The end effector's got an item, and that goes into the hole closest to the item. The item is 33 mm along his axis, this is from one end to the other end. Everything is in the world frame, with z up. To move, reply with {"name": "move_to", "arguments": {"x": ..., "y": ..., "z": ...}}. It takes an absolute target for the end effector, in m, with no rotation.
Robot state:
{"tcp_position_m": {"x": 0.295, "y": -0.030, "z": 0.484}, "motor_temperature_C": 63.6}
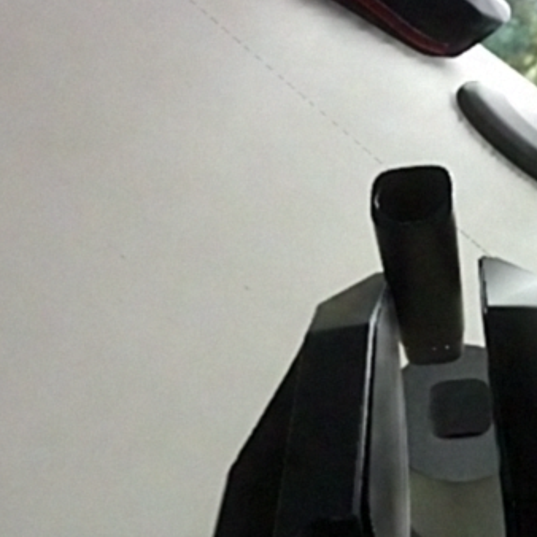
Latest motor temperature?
63.6 C

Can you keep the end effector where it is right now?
{"name": "move_to", "arguments": {"x": 0.295, "y": -0.030, "z": 0.484}}
